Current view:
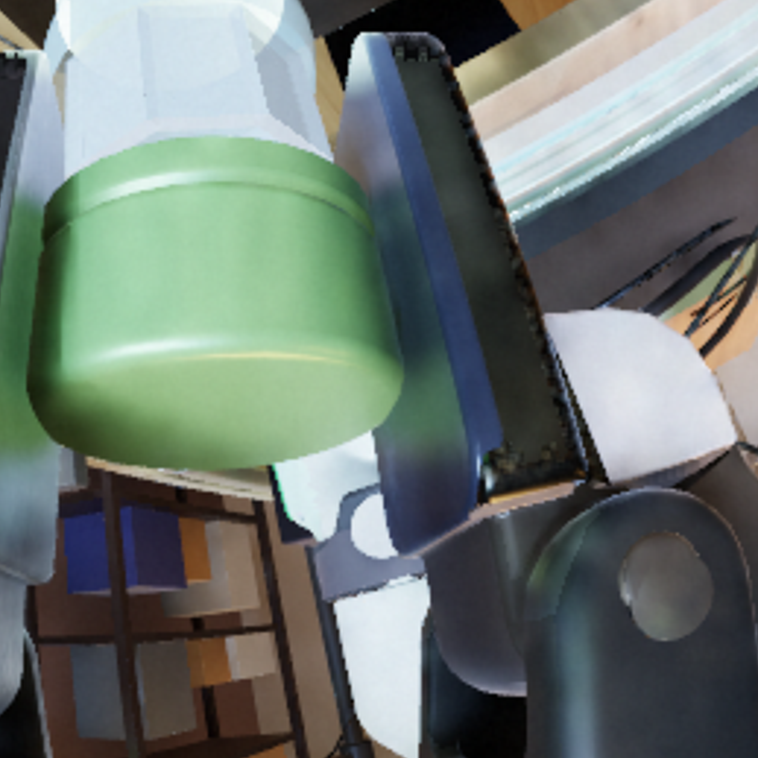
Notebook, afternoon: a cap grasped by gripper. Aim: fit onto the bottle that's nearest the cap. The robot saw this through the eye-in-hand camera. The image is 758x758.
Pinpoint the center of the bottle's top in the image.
(199, 202)
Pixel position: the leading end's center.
(206, 243)
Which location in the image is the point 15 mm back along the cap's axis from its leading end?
(215, 413)
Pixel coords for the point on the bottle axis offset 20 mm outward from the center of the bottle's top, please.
(236, 441)
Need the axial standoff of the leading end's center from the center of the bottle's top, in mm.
2 mm
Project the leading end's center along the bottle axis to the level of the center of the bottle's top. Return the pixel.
(203, 224)
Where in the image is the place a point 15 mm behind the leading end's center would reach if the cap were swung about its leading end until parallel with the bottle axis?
(233, 413)
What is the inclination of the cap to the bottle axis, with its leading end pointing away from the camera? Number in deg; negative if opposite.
2
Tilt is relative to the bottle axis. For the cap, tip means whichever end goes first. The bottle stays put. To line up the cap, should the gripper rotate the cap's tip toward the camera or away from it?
Rotate the tip 2° toward the camera.
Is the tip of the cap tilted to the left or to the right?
The tip is tilted to the right.
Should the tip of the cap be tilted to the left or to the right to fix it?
The tip should be tilted to the left.
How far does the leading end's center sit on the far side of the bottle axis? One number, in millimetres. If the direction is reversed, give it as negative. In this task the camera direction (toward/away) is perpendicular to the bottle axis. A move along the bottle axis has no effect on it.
3
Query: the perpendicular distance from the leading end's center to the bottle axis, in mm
3 mm
